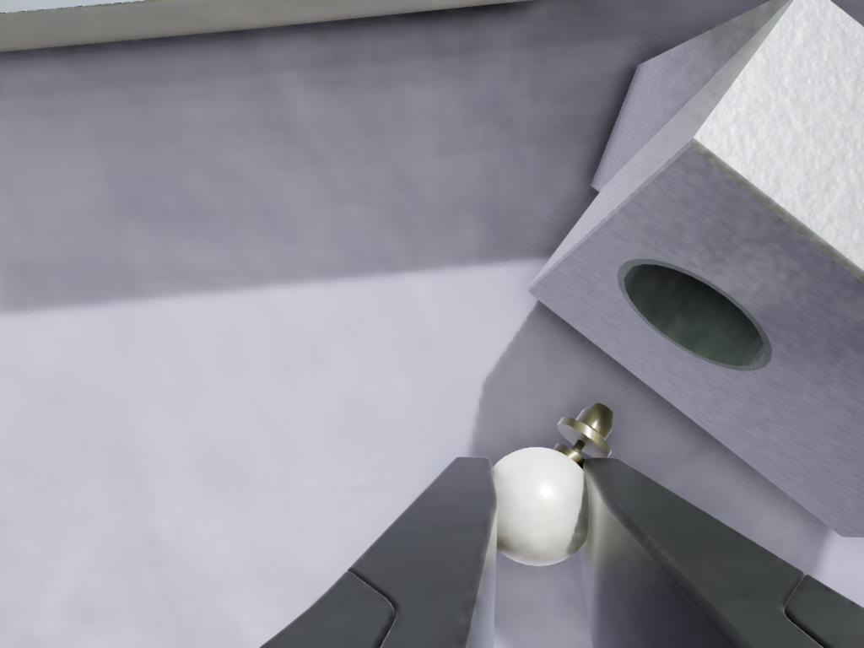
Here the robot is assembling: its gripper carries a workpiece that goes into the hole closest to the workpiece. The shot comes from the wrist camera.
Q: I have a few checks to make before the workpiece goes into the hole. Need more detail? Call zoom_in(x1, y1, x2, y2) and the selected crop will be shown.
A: zoom_in(400, 160, 820, 580)
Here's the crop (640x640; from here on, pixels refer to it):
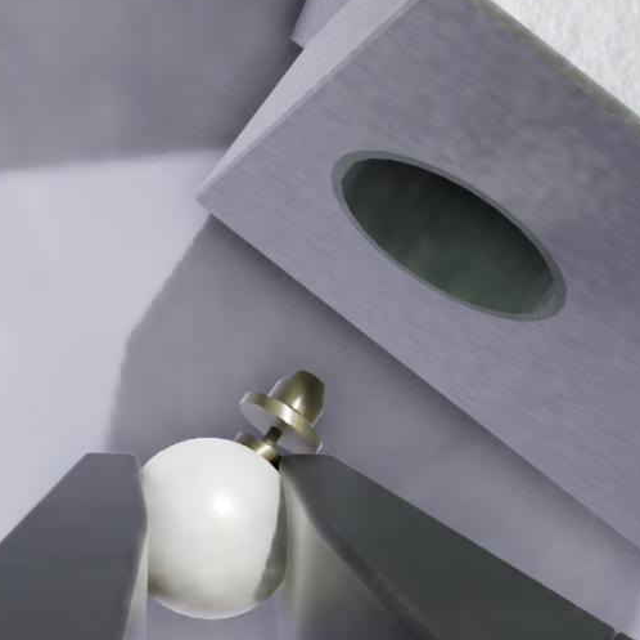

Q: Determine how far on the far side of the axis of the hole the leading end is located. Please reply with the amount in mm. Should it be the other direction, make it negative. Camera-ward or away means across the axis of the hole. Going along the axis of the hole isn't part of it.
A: +9.5

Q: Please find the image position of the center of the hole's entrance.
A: [444, 238]

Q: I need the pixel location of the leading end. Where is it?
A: [313, 377]

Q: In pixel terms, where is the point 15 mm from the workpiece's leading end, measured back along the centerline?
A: [201, 538]

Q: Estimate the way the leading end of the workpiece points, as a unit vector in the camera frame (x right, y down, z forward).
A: [0.60, -0.76, 0.27]

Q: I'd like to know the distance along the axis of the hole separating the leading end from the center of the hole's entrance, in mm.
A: 11.2

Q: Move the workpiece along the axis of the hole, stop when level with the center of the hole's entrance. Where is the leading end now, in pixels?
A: [391, 264]
